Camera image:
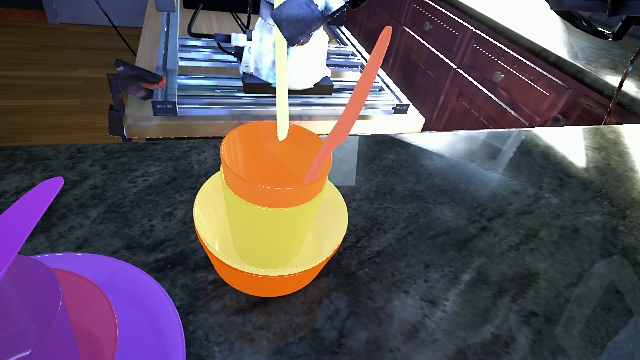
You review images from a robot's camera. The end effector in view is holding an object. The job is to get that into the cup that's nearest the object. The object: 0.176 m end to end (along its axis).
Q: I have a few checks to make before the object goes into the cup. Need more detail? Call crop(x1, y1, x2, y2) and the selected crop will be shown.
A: crop(160, 0, 390, 230)
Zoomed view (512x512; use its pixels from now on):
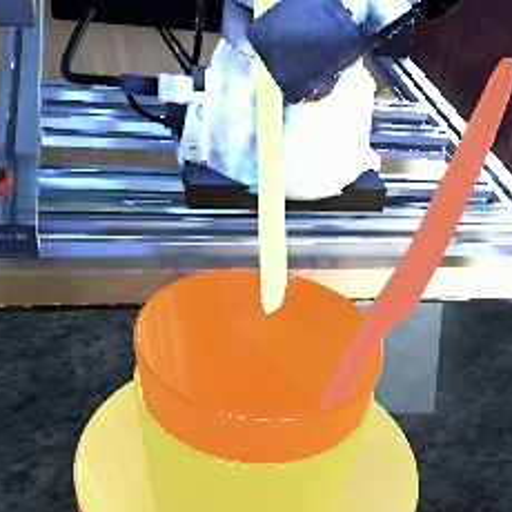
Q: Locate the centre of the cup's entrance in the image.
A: [262, 336]
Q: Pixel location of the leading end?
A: [272, 311]
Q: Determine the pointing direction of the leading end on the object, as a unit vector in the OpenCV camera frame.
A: [-0.02, 0.87, 0.50]
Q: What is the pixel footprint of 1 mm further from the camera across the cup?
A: 1.9
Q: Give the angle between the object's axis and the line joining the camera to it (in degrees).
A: 67
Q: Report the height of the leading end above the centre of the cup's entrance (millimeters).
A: 6.9
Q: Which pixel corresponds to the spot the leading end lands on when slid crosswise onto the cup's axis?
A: [264, 318]
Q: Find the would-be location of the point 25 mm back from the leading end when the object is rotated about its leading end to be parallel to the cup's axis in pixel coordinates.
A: [280, 239]
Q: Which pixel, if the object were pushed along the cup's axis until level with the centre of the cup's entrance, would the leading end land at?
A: [270, 329]
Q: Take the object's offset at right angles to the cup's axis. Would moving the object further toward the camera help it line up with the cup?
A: Yes
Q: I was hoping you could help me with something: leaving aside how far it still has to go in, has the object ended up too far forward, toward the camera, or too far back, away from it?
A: back
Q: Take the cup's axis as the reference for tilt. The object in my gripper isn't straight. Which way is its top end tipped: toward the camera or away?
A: Away from the camera.
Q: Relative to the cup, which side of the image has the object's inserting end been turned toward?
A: Right
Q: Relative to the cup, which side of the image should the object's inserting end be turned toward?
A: Left
